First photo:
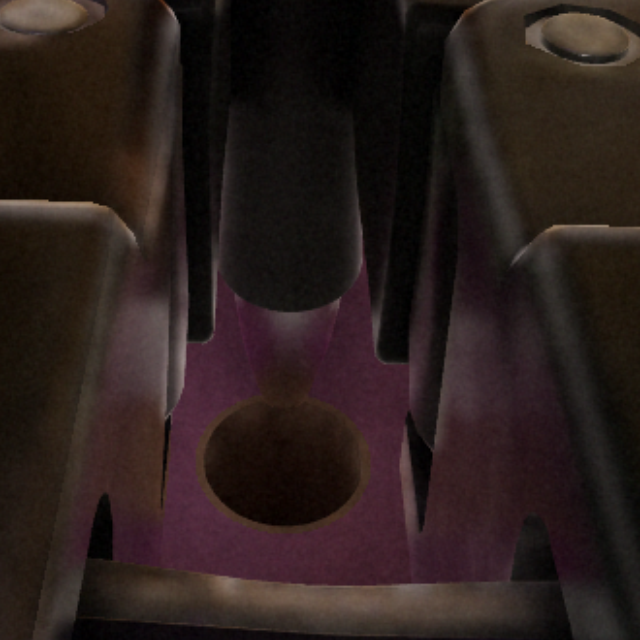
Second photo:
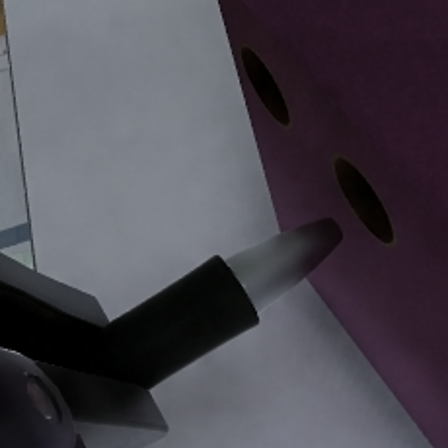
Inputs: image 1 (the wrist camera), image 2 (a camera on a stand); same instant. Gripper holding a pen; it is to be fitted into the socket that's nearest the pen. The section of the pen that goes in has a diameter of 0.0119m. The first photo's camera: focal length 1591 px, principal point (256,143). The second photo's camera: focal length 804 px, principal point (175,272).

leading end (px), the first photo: (283,395)
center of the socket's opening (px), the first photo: (283,460)
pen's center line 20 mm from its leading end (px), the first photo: (289,234)
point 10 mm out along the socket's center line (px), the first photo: (286,385)
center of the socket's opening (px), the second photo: (363,201)
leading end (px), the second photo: (337,227)
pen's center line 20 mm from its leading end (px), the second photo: (220,299)
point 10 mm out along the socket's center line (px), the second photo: (303,238)
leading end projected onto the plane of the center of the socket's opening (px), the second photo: (362,212)
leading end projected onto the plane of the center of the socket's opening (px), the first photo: (282,427)
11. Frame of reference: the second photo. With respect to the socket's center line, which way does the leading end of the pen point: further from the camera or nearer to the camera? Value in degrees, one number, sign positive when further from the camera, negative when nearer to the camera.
0
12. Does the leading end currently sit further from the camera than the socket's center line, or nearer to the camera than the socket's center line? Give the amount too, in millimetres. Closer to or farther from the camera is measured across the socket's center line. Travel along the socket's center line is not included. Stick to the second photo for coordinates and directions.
3.6 mm further
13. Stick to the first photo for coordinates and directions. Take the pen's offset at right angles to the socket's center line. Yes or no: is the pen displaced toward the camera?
No
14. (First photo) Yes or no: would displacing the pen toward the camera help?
Yes
